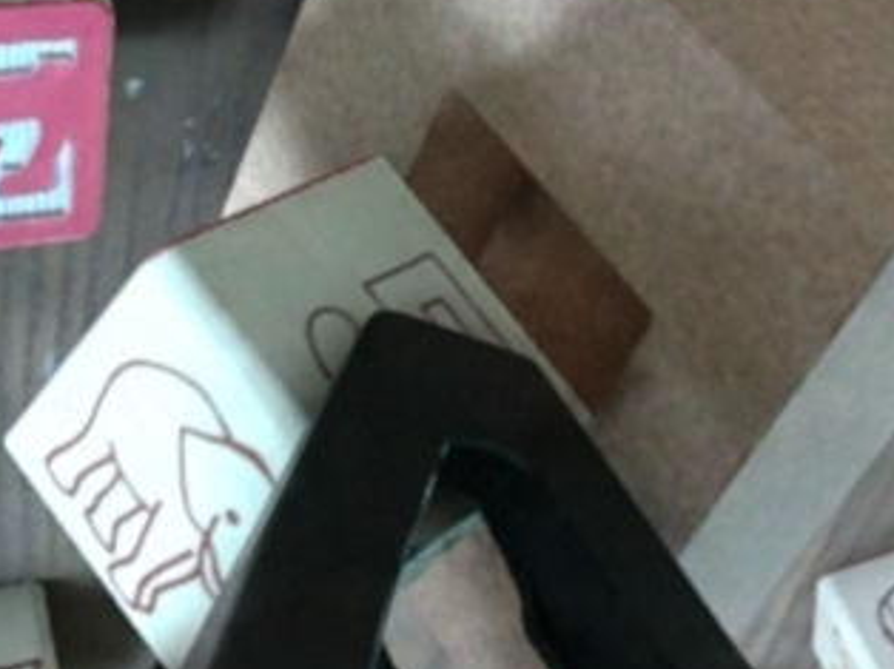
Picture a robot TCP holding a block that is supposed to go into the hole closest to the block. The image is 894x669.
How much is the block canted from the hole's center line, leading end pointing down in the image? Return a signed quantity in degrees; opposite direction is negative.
-8.7

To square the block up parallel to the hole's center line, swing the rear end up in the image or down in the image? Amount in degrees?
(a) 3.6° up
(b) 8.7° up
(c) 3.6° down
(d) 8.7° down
b

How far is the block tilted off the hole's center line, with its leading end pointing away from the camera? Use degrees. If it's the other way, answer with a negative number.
11.7

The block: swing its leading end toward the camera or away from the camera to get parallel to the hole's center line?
toward

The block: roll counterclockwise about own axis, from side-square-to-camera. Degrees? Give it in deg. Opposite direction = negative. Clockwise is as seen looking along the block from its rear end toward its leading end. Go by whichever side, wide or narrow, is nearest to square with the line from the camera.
10.5

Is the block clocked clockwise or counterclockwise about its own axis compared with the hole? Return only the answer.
clockwise

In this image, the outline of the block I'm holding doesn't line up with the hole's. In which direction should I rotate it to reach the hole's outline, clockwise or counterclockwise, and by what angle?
Counterclockwise, 11.9°.

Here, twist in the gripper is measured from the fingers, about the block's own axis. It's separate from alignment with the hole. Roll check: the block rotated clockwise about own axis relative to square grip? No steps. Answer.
yes

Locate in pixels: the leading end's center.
(401, 370)

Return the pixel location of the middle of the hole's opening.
(486, 309)

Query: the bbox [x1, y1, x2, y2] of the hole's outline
[346, 80, 656, 533]

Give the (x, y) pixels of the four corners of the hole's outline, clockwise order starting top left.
(450, 80), (656, 315), (521, 533), (346, 304)

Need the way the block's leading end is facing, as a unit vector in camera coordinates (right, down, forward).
[0.58, -0.26, 0.77]

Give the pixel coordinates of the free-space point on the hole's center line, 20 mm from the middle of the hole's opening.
(318, 359)

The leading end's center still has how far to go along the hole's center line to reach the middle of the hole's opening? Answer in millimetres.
11.3 mm

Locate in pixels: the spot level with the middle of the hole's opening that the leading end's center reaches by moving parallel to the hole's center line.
(493, 341)

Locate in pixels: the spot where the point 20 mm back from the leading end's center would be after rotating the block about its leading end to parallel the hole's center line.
(219, 427)
